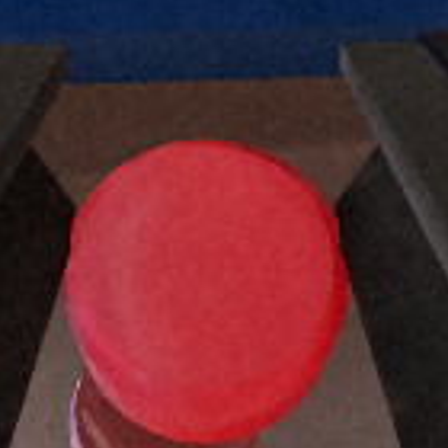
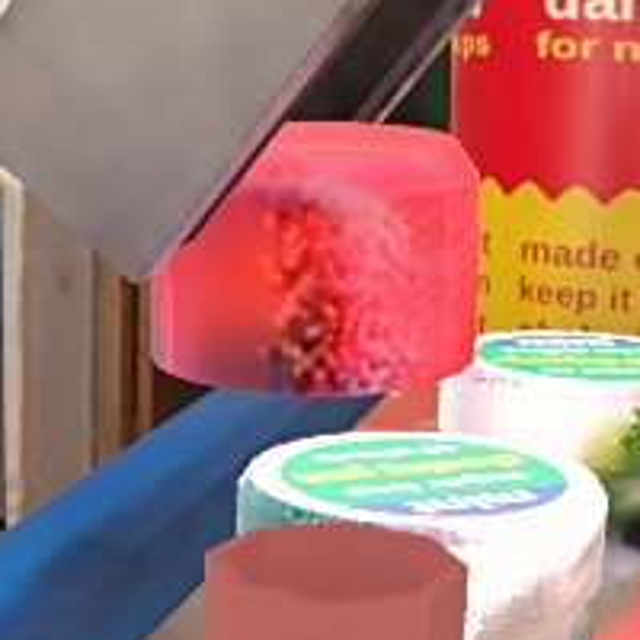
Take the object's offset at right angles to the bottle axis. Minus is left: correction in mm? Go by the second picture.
2.6 mm

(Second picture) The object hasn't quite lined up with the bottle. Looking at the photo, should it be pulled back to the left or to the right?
It should be pulled back to the right.

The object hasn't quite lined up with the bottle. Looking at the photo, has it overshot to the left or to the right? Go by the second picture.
It has overshot to the left.

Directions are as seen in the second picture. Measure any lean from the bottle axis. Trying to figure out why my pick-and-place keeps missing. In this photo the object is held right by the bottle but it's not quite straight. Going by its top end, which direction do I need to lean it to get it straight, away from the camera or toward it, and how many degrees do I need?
Away from the camera, 4°

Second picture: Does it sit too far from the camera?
Yes.

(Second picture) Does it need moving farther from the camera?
No.

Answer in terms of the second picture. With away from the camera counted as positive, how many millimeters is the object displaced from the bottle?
4.0 mm
